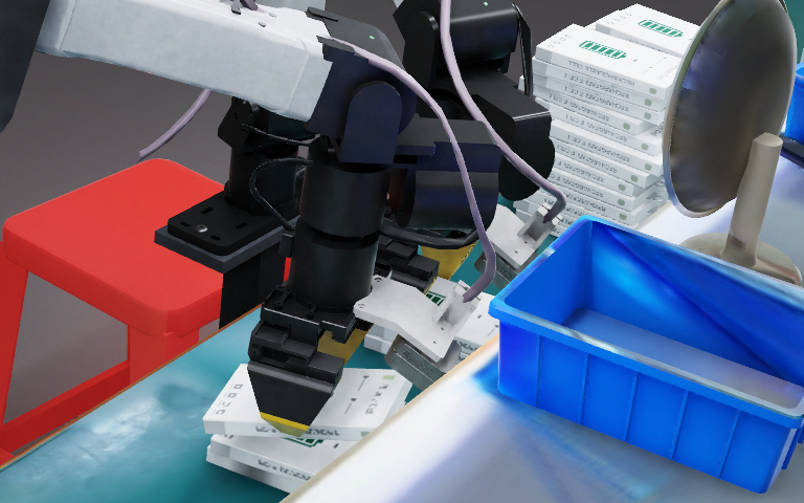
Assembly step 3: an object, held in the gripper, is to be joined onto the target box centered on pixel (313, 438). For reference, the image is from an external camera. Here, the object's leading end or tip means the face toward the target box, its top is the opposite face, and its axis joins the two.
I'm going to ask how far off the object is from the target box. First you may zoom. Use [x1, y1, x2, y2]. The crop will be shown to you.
[40, 83, 460, 503]
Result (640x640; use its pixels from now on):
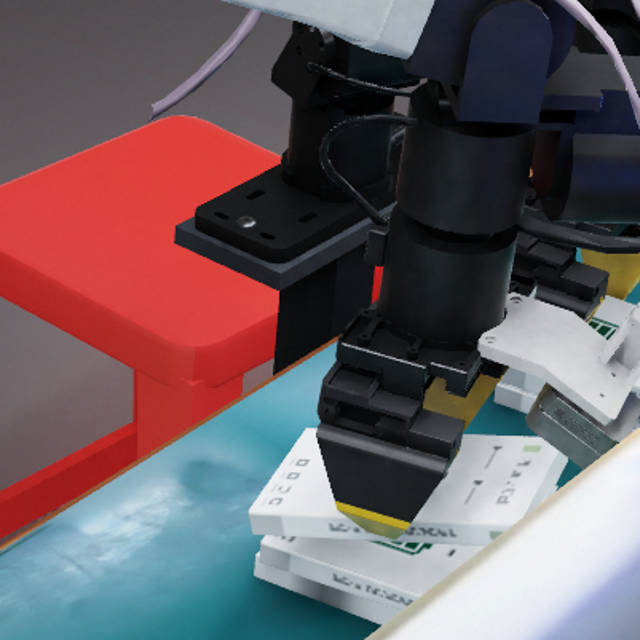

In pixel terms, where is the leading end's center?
[412, 497]

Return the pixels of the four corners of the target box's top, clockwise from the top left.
[330, 462], [573, 542], [512, 626], [259, 540]

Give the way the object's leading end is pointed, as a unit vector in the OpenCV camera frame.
[0.11, 0.90, 0.43]

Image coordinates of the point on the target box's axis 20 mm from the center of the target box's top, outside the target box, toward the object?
[421, 507]

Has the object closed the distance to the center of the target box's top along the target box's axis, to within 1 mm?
No

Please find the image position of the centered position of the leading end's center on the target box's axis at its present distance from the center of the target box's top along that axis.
[426, 465]

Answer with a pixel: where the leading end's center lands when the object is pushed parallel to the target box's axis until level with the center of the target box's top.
[403, 575]

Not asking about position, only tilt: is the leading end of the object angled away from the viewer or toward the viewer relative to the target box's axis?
Toward

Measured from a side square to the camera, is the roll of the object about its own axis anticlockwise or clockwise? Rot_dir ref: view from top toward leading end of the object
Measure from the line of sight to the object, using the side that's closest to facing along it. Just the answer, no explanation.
Clockwise

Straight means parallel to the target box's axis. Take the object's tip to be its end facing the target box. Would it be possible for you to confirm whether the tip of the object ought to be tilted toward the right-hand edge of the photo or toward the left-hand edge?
It ought to be tilted toward the left-hand edge.

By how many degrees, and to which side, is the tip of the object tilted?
13° to the right

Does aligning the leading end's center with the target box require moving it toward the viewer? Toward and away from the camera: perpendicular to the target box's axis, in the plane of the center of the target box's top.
No

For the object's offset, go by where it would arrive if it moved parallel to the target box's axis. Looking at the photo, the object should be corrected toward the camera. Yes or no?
No

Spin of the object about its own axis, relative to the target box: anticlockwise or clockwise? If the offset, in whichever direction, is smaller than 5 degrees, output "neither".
Anticlockwise

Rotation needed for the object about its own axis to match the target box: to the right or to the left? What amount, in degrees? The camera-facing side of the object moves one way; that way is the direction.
6 degrees left
